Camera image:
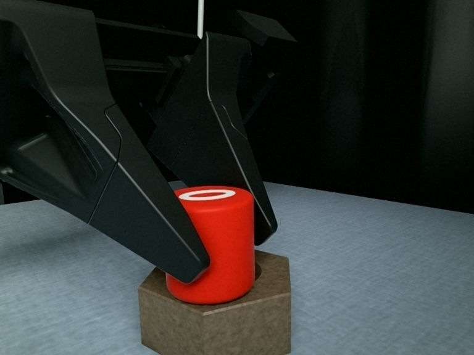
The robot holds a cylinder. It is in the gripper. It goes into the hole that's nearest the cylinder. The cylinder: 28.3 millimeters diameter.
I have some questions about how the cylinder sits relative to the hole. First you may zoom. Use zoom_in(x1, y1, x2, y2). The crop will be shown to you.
zoom_in(60, 80, 320, 340)
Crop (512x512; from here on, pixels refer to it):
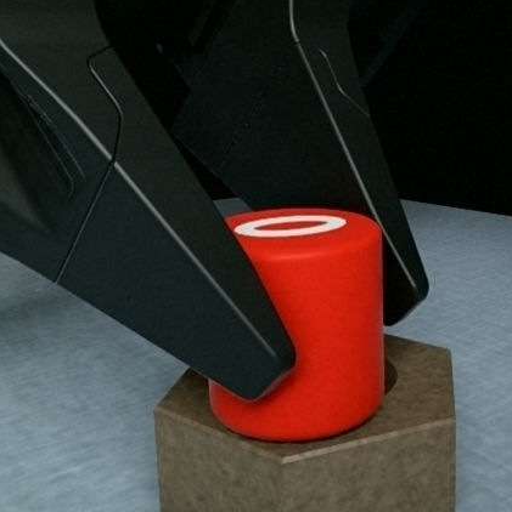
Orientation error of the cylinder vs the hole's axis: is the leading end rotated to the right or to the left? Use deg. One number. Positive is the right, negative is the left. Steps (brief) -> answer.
Leading end at (298, 397)
20 mm back along its center line: (293, 282)
If it were straight, that would be at (294, 281)
The difference has a component of 1.0 px to the left
At about 6.27 px/mm, that's 1.0 / 6.27 = 0.2 mm
Its top leans asin(0.2 / 20) = 1° that way, so its leading end points to the right
So: +1
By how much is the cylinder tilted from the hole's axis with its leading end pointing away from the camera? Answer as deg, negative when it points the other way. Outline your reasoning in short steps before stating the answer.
If it were straight, the cylinder would be seen about 64° from end-on
It's seen about 62° from end-on
Its top leans 64 - 62 = 2° nearer to the camera, so its leading end points further from the camera
So: +2
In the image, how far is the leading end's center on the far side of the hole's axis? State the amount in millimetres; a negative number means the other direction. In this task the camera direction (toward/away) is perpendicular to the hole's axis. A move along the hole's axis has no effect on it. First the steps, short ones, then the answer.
Leading end at (298, 397), hole at (315, 374)
Gap along the axis ≈ 0.9 mm
Pushed straight in, it lands at (298, 402)
Its miss has a component of 27.1 px nearer to the camera
Scale that way ≈ 2.53 px/mm
Offset = 27.1 / 2.53 = 10.7 mm
So: -10.7
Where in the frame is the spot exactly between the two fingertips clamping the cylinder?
(354, 343)
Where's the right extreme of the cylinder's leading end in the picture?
(383, 392)
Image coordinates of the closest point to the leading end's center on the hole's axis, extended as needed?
(315, 370)
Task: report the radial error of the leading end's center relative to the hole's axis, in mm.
11.1
